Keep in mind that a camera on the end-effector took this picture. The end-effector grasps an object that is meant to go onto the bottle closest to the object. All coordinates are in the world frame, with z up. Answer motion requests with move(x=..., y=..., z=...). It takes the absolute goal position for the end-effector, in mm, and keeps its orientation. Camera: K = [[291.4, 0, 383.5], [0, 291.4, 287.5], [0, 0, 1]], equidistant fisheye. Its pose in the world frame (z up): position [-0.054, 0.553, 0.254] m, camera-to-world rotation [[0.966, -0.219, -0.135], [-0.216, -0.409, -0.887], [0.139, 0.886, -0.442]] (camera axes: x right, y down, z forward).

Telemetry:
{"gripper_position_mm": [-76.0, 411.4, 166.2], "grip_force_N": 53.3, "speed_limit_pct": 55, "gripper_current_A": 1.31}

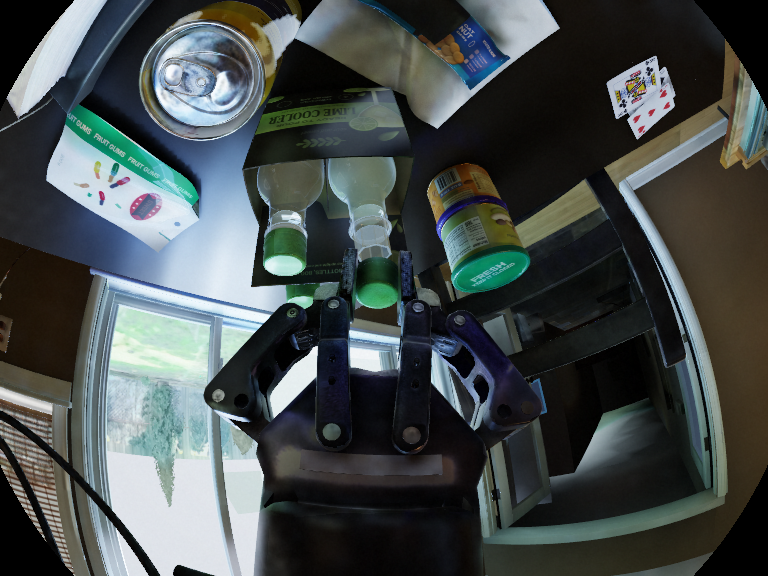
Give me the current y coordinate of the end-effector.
411.4 mm

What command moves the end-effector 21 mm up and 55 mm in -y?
move(x=-76.0, y=356.4, z=187.2)

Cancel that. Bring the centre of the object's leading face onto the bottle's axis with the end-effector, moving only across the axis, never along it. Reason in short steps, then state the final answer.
Now at [-76.0, 411.4, 166.2]
Move by [0.8, 8.2, 0.0]
x: -76.0 + 0.8 = -75.2
y: 411.4 + 8.2 = 419.6
z: 166.2 + 0.0 = 166.2
=> move(x=-75.2, y=419.6, z=166.2)
